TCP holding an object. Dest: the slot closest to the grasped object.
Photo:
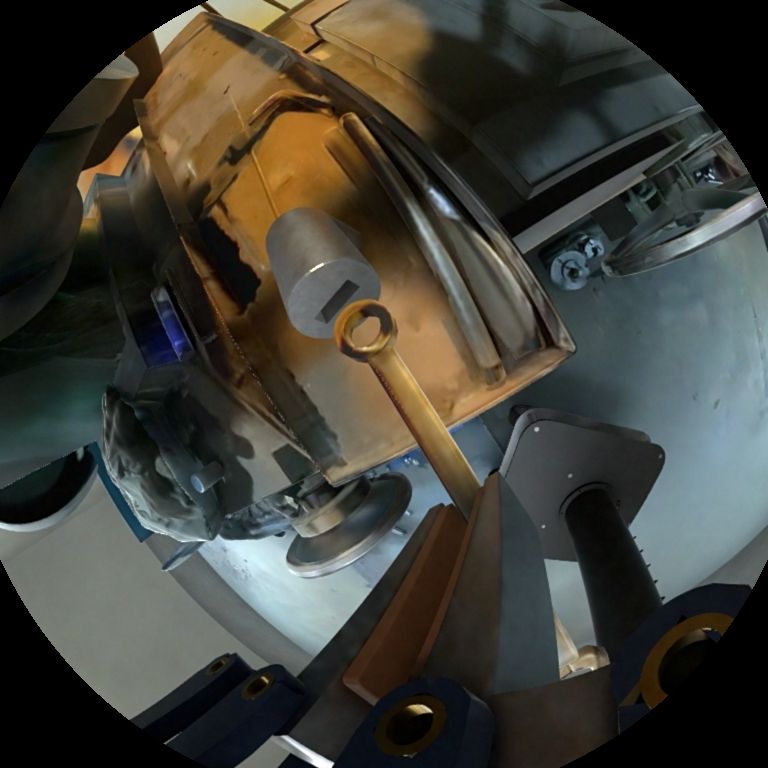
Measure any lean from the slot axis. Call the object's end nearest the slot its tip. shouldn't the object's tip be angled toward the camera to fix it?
no
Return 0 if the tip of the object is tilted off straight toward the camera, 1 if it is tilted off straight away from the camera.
0
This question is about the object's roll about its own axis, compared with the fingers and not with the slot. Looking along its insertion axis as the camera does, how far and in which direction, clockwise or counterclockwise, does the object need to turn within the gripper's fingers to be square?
It needs to turn 13° counterclockwise in the fingers.
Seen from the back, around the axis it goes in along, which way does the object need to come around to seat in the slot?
Counterclockwise
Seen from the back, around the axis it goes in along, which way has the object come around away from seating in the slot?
Clockwise
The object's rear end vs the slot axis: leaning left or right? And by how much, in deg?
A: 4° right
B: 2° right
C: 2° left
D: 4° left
B
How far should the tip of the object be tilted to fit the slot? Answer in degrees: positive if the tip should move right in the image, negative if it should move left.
+2°
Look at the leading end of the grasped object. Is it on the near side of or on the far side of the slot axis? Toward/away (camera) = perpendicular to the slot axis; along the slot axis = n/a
Near side
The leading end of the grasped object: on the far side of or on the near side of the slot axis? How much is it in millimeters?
6 mm to the near side
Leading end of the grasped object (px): (351,309)
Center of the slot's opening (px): (336,302)
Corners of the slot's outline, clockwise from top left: (347,279), (360,286), (326,324), (313,318)
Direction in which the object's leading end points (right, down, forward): [-0.50, -0.81, 0.31]
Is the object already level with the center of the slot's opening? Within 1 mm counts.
No
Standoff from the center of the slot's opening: 13 mm
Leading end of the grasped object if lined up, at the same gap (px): (349,324)
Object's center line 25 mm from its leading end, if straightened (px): (385,366)
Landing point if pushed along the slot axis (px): (338,287)
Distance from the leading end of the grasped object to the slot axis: 7 mm
